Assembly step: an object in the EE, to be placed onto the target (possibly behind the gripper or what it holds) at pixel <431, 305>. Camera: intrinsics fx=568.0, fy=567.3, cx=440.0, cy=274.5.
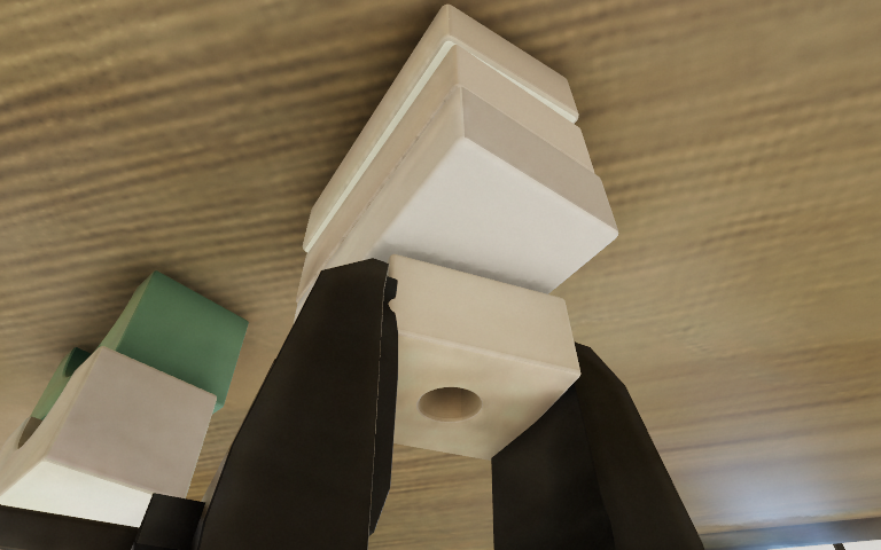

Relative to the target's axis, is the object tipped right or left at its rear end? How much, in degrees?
0°

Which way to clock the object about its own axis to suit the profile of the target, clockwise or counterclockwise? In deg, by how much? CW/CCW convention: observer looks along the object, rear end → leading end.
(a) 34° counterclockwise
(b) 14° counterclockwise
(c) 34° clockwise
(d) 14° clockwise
d

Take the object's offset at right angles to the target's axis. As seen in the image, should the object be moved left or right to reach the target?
Left

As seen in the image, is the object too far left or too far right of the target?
Too far right

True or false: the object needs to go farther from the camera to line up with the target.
False

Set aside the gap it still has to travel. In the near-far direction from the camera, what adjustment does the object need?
Move it nearer the camera.

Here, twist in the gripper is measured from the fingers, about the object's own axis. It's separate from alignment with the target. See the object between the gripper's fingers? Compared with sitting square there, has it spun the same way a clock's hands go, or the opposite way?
It has spun the opposite way to a clock's hands, by 7°.
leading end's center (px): [448, 330]
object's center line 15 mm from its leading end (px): [450, 405]
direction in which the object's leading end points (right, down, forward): [-0.01, -0.71, 0.70]
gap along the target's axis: 2.3 mm
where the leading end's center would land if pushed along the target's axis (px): [448, 320]
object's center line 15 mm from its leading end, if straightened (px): [449, 405]
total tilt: 1°
